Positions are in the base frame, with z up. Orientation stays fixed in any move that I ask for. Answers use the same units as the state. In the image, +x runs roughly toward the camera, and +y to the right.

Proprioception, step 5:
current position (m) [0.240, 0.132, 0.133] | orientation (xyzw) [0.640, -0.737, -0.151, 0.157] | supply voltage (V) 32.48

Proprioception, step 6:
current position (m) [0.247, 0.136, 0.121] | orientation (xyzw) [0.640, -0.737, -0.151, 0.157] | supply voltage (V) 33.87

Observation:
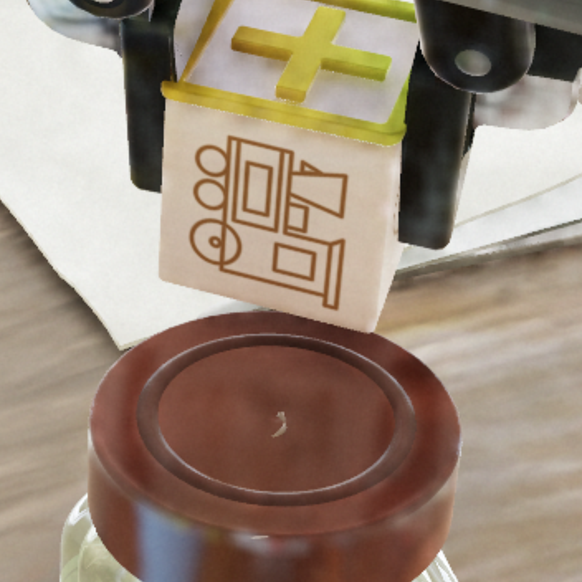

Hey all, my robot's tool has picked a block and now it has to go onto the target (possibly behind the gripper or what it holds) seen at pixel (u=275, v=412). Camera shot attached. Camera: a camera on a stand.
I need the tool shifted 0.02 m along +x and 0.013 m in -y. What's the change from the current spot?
[0.020, -0.013, 0.000]
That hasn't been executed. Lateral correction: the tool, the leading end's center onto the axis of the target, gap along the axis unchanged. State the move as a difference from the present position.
[0.030, 0.001, 0.000]
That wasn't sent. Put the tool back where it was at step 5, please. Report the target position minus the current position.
[-0.007, -0.004, 0.012]
